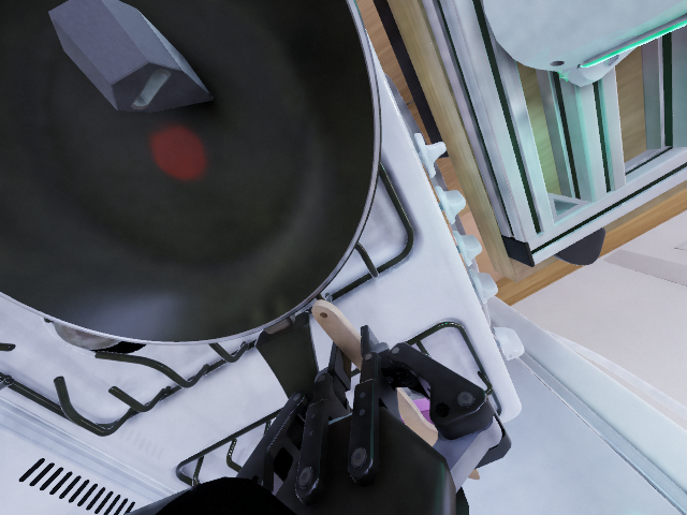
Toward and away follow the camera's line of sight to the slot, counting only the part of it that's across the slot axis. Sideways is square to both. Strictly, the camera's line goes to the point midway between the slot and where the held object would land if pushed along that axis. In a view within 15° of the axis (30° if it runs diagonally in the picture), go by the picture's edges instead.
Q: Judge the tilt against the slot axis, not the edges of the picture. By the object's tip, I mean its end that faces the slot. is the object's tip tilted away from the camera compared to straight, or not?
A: no
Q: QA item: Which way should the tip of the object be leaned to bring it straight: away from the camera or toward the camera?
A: The tip should be leaned 3.3° away from the camera.
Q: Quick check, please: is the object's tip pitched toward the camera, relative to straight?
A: Yes
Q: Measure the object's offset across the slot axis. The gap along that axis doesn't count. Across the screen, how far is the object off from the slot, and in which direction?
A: 3 mm to the left
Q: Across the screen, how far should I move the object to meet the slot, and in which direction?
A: 3 mm to the right
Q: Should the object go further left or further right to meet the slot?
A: right
